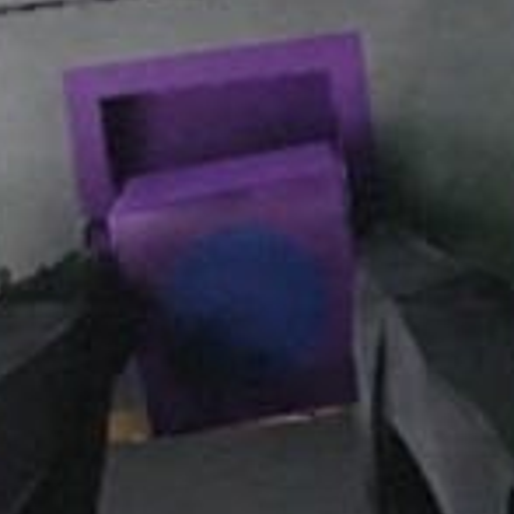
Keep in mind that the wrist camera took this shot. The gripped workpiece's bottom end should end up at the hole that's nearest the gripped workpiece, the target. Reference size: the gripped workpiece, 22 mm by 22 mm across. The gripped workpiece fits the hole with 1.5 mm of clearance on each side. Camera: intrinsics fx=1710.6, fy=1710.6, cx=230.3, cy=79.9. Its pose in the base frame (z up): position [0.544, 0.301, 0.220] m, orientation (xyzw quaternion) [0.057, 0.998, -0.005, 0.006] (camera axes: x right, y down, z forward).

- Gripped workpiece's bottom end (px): (248, 261)
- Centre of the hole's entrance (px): (229, 200)
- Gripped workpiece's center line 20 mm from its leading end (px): (247, 302)
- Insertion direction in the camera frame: [0.01, 0.01, 1.00]
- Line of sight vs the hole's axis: 4°
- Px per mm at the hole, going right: 9.4
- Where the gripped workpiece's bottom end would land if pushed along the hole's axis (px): (248, 259)
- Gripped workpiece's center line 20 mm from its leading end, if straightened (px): (247, 281)
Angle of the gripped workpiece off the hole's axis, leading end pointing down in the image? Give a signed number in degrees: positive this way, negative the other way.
-5
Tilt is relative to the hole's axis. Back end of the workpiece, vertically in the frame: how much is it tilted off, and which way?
5°, down
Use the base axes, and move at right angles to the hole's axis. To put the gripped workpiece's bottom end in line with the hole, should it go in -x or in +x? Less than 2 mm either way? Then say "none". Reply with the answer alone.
none
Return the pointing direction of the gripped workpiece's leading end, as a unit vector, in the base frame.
[-0.01, -0.09, -1.00]
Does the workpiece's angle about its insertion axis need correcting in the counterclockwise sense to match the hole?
No.
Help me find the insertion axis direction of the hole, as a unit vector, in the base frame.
[0.00, 0.00, -1.00]
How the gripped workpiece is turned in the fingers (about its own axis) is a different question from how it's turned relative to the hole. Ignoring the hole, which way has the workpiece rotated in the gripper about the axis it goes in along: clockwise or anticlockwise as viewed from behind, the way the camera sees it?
anticlockwise
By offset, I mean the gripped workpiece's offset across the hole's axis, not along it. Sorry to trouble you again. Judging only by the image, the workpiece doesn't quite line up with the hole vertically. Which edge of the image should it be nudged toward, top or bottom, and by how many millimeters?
Top, 6.3 mm
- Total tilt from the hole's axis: 5°
